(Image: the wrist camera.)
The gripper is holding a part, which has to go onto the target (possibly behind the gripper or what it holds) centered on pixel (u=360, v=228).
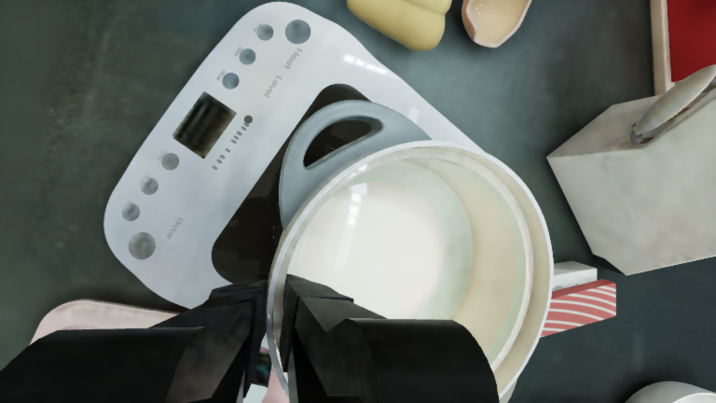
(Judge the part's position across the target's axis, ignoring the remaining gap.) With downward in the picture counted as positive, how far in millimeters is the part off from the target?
+15 mm

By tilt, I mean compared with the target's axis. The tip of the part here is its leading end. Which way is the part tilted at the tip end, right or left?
Left

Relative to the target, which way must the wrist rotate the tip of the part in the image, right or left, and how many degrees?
Right, 3 degrees

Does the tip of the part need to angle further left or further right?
Further right

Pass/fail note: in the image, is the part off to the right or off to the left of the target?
Off to the right

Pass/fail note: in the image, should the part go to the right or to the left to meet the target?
To the left

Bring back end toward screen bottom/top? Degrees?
Toward screen top, 2°
